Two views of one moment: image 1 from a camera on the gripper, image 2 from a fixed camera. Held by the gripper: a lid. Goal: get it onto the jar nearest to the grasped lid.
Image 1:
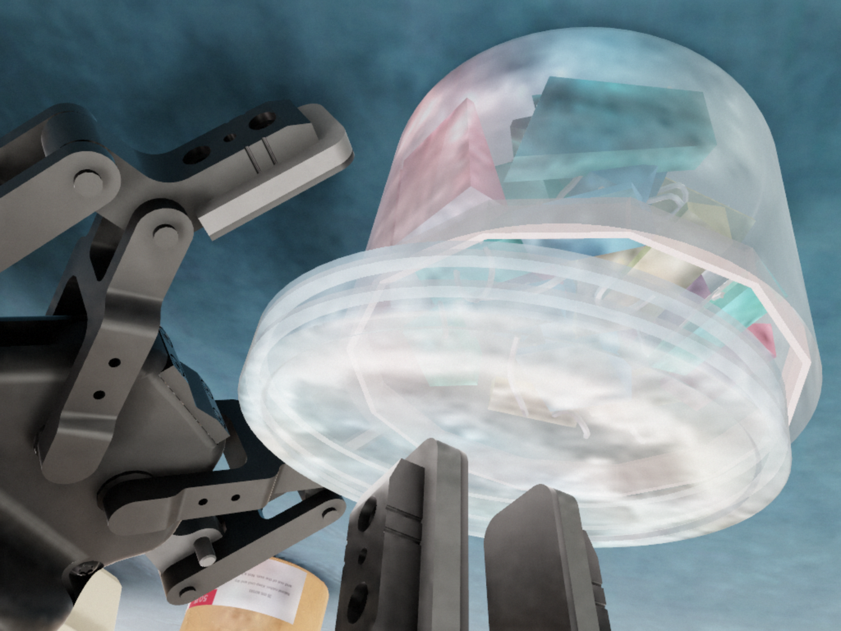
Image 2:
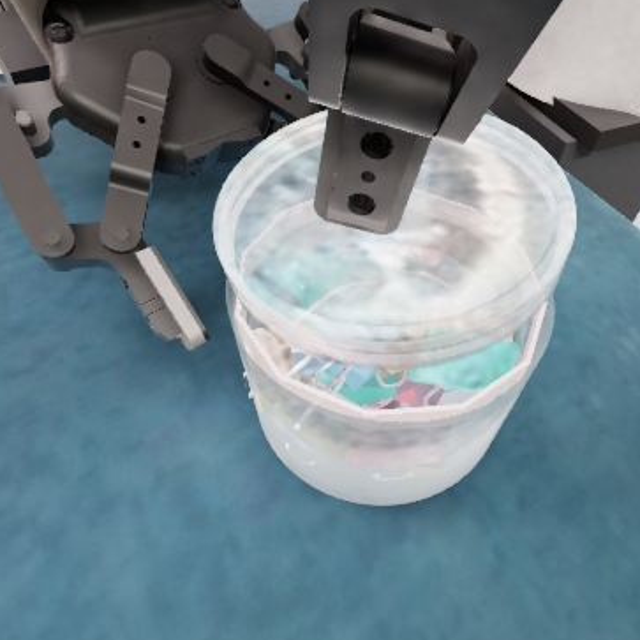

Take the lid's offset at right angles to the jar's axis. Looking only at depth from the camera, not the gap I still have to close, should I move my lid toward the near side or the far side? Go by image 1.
Toward the far side.
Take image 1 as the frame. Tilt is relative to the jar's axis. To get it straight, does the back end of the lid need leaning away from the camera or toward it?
Toward the camera
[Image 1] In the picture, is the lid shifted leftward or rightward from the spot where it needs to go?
It's shifted leftward.
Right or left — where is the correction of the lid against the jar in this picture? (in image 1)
Right
